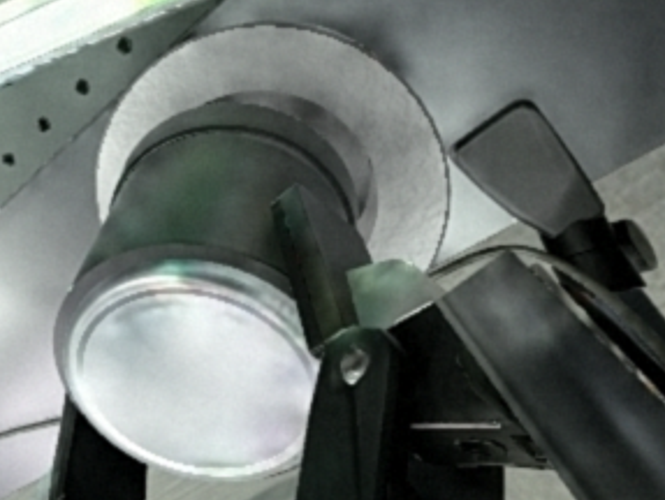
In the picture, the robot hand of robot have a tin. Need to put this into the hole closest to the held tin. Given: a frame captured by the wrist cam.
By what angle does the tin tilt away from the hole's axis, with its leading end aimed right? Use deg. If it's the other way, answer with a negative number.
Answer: -4
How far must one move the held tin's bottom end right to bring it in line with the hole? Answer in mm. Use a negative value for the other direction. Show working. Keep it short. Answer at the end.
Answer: Leading end at [231, 217], hole at [256, 204]
Gap along the axis ≈ 18.6 mm
Pushed straight in, it lands at [239, 198]
Its miss has a component of 18.4 px left
Scale that way ≈ 2.93 px/mm
Offset = 18.4 / 2.93 = 6.3 mm
Answer: 6.3
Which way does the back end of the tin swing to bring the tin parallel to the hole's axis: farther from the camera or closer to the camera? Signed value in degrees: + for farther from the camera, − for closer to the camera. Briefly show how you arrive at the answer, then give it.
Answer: Leading end at [231, 217]
50 mm back along its center line: [210, 317]
If it were straight, that would be at [200, 294]
The difference has a component of 19.2 px farther from the camera
At about 3.71 px/mm, that's 19.2 / 3.71 = 5.2 mm
Its back end leans asin(5.2 / 50) = 6° that way, so its leading end points closer to the camera
Answer: -6
